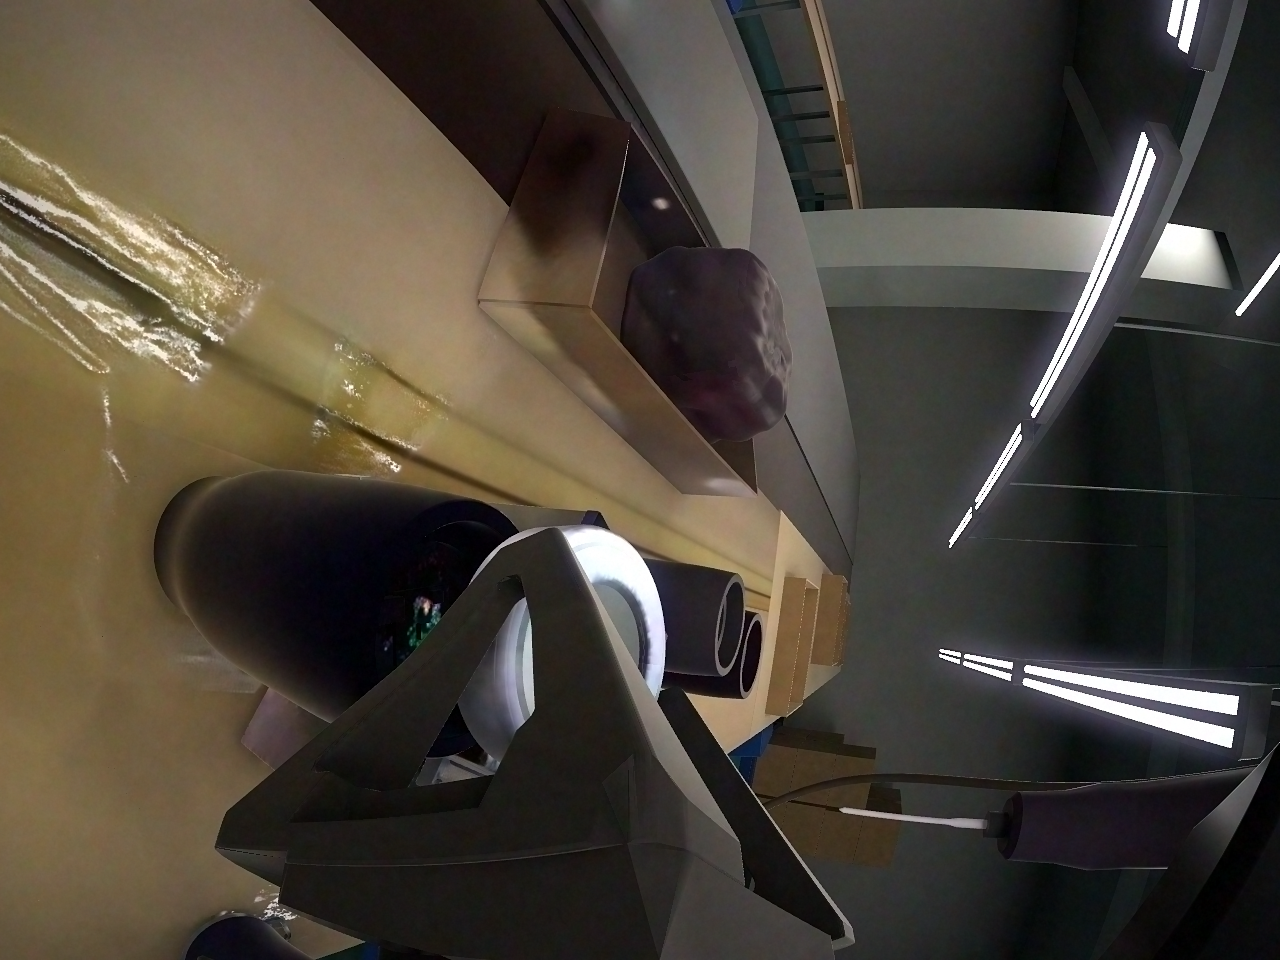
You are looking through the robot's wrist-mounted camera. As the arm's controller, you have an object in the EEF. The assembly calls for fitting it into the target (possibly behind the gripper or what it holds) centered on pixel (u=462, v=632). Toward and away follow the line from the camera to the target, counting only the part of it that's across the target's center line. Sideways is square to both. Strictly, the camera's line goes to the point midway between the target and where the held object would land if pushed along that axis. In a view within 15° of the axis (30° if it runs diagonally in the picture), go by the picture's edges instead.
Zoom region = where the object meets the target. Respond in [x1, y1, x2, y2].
[200, 400, 660, 860]
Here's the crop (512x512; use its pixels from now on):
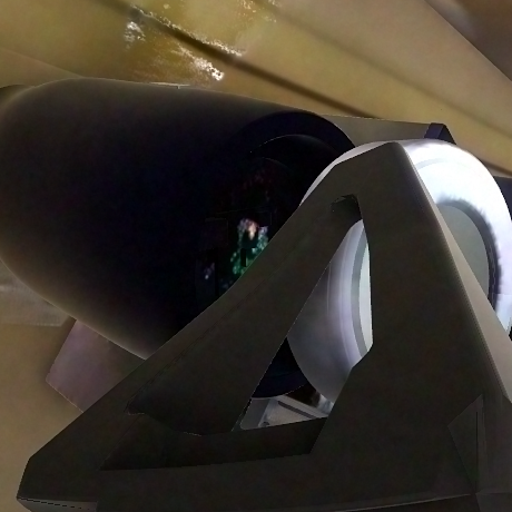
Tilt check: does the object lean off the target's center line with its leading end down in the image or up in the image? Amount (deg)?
down, 5 deg
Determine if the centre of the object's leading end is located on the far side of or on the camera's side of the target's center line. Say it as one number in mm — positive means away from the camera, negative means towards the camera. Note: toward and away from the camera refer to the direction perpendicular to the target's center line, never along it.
-4.0
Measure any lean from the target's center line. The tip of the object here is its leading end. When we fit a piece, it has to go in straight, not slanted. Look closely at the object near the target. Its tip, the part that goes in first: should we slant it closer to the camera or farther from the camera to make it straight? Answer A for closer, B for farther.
A
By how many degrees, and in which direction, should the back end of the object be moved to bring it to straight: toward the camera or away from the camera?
11°, away from the camera
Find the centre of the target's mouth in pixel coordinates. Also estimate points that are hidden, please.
(292, 259)
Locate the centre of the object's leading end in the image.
(391, 279)
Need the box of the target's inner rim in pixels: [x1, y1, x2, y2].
[196, 135, 365, 376]
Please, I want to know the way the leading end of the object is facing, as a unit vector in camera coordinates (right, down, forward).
[-0.83, 0.10, 0.55]
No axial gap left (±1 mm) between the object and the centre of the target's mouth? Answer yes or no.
no
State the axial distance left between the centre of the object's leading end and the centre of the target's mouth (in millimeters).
32.0 mm
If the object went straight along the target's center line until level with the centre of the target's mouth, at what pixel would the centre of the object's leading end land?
(283, 251)
